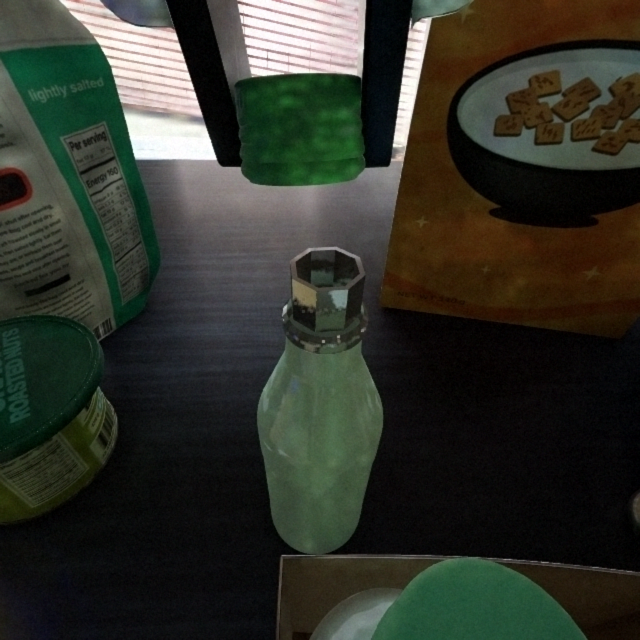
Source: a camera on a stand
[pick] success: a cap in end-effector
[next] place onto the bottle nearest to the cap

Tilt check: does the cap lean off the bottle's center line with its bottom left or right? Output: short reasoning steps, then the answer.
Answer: Bottom at (304, 178)
10 mm back along its center line: (301, 126)
If it were straight, that would be at (304, 129)
The difference has a component of 3.3 px left
At about 5.02 px/mm, that's 3.3 / 5.02 = 0.7 mm
Its back end leans asin(0.7 / 10) = 4° that way, so its bottom points right
So: Right
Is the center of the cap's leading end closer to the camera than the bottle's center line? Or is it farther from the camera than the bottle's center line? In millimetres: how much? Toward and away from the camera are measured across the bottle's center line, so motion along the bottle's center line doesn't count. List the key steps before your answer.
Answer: Bottom at (304, 178), bottle at (327, 267)
Gap along the axis ≈ 25.9 mm
Pushed straight on, it lands at (304, 275)
Its miss has a component of 8.3 px closer to the camera
Scale that way ≈ 2.3 px/mm
Offset = 8.3 / 2.3 = 3.6 mm
So: 3.6 mm closer
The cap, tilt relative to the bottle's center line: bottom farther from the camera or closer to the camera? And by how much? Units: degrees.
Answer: 17 degrees closer
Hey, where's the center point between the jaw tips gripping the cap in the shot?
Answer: (305, 141)
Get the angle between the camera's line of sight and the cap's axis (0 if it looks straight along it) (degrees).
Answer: 83
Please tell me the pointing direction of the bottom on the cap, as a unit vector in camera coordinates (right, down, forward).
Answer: [0.04, 0.89, 0.45]
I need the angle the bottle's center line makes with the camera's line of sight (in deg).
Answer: 54
